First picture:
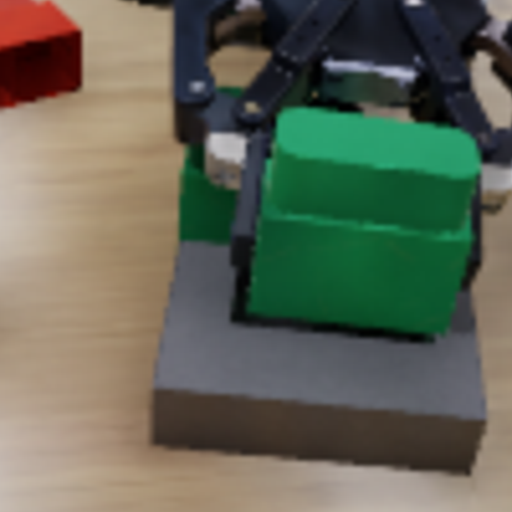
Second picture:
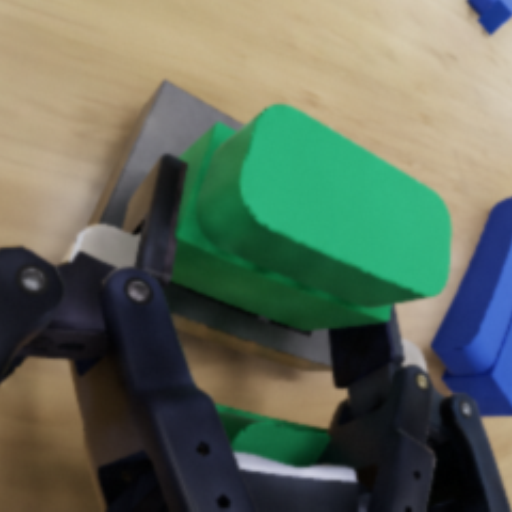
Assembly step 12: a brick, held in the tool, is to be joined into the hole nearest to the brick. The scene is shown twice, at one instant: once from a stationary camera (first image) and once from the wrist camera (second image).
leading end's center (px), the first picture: x=348, y=293
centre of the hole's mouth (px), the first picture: x=333, y=300
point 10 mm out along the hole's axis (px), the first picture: x=337, y=276
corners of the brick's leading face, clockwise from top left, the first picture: x=253, y=253, x=440, y=275, x=447, y=336, x=247, y=314
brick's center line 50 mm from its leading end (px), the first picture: x=373, y=163
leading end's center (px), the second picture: x=237, y=255
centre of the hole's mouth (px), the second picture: x=243, y=260
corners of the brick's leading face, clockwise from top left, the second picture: x=163, y=169, x=324, y=246, x=306, y=331, x=127, y=261
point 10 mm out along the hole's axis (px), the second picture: x=260, y=254
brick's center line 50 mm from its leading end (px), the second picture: x=342, y=216
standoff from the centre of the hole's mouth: 0.32 cm
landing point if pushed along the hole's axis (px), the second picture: x=232, y=257
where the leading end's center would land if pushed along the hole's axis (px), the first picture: x=346, y=300

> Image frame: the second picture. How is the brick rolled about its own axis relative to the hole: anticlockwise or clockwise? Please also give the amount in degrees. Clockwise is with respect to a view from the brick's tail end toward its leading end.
0 deg

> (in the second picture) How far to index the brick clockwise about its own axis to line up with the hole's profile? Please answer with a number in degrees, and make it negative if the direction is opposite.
0

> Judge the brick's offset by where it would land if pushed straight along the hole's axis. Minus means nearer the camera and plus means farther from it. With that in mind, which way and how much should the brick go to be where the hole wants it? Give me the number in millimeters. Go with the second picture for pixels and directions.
+3.7 mm
